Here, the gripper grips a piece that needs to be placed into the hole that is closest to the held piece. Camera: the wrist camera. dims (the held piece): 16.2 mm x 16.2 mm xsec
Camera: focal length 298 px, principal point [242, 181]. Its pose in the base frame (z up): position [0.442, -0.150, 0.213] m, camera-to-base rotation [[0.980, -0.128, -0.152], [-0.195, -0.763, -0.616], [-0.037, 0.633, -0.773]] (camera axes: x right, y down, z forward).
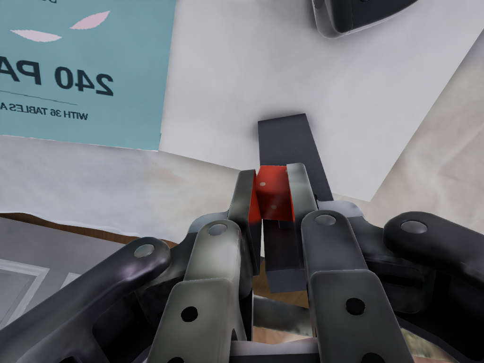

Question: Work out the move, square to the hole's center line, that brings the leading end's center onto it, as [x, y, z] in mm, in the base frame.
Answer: [7.6, 0.0, -0.8]

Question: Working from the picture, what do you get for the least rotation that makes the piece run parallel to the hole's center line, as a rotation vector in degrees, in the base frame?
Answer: [-1, 0, 1]

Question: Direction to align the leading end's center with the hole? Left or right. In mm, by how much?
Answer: 7.6 mm right

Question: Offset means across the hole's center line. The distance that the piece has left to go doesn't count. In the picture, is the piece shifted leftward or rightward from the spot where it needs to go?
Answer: It's shifted leftward.

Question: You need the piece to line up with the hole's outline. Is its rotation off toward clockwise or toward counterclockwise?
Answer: It's off toward clockwise.

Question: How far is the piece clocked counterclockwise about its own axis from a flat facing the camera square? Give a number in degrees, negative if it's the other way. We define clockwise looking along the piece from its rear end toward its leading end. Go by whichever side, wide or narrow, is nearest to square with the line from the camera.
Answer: -16

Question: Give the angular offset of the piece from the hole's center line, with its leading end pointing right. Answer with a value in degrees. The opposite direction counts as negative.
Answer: -1

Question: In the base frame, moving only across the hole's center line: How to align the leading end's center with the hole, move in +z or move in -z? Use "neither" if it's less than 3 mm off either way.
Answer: neither

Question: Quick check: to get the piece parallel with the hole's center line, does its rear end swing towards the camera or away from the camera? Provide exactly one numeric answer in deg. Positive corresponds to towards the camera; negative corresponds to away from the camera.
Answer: -1

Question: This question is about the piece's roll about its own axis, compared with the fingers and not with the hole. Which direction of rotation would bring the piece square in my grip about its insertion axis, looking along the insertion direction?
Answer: Counterclockwise

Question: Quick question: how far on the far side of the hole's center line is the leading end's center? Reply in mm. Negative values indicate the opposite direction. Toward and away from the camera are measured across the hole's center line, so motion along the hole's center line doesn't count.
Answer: -0.7

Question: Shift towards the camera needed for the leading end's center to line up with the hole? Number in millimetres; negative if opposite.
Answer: -0.7

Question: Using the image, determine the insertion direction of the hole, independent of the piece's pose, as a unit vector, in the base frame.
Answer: [0.00, -1.00, 0.00]

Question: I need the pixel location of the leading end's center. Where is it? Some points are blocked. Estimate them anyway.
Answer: [279, 207]

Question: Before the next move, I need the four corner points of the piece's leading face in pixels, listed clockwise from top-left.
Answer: [265, 193], [301, 195], [296, 223], [256, 219]

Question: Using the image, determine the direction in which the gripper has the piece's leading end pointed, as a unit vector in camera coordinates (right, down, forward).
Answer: [0.17, 0.76, 0.63]

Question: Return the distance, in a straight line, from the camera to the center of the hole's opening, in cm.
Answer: 13.0 cm

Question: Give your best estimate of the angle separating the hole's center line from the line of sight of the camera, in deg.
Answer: 45

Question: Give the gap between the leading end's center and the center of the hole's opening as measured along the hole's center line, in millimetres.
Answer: 4.2

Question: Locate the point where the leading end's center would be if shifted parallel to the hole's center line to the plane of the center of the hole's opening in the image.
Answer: [280, 214]
